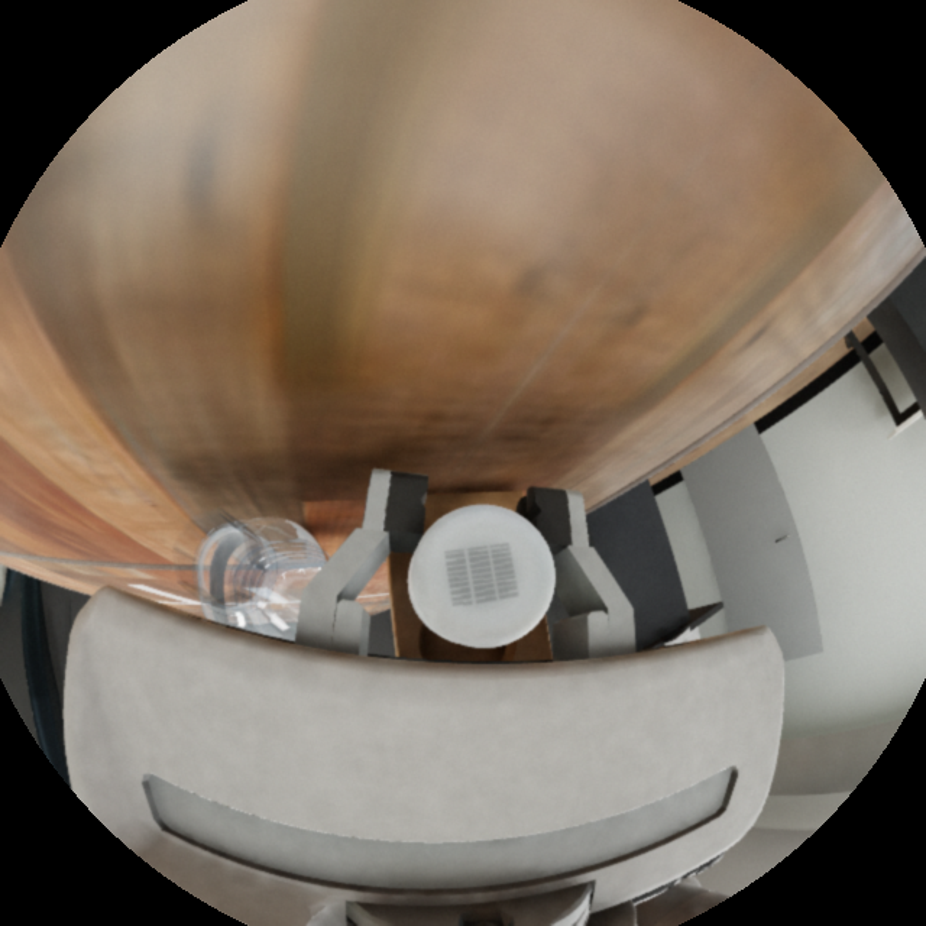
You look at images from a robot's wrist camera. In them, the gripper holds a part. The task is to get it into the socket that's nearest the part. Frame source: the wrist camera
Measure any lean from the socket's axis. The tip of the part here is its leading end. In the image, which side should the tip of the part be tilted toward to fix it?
Left
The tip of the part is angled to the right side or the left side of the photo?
It is angled to the right side.
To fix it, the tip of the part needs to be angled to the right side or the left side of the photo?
It needs to be angled to the left side.
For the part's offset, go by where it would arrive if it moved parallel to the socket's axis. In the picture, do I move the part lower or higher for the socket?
Move it lower in the picture.
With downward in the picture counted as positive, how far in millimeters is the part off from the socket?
-17.2 mm
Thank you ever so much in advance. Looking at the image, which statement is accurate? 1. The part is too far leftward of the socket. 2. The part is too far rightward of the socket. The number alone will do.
1
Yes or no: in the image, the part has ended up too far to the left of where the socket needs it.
Yes
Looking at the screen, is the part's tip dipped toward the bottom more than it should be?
No
